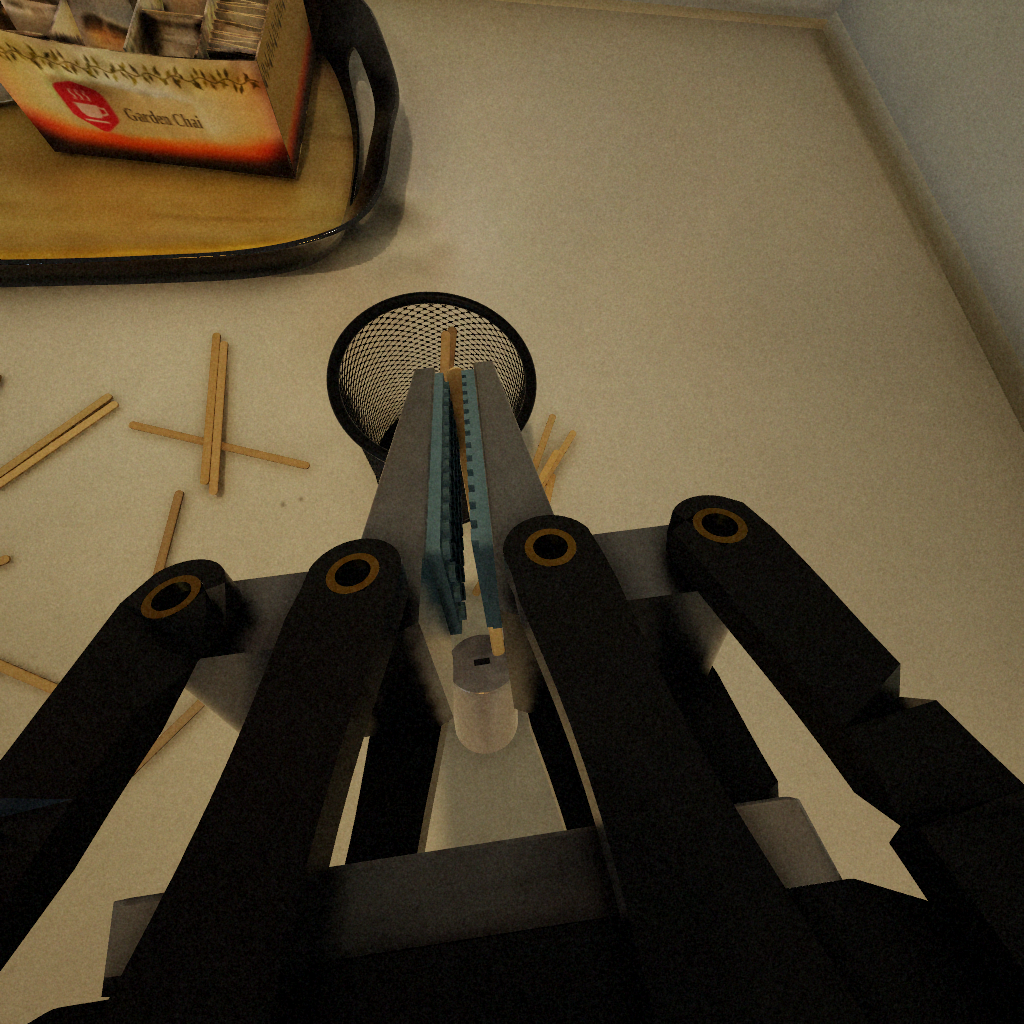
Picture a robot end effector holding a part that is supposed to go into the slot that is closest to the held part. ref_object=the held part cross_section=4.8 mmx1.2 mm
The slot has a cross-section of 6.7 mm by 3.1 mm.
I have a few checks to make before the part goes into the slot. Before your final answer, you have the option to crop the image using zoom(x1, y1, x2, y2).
zoom(450, 610, 550, 710)
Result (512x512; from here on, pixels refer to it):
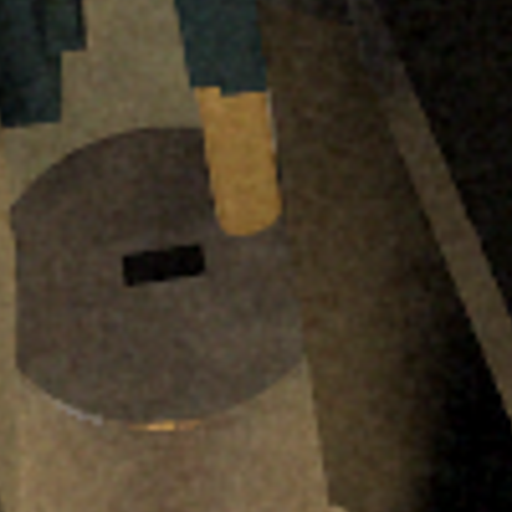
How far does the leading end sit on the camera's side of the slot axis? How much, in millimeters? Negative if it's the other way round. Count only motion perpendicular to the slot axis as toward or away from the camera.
7.0
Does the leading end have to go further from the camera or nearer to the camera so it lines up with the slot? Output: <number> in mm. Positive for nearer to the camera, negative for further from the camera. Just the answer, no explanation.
-7.0
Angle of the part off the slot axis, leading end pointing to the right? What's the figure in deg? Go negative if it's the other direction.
4
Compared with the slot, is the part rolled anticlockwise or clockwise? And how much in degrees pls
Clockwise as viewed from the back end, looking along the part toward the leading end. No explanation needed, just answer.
6° anticlockwise
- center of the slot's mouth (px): [163, 264]
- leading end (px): [251, 227]
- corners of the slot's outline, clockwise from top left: [120, 255], [202, 242], [207, 273], [124, 287]
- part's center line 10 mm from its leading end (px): [238, 140]
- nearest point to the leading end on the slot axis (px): [156, 161]
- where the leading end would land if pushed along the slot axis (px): [255, 331]
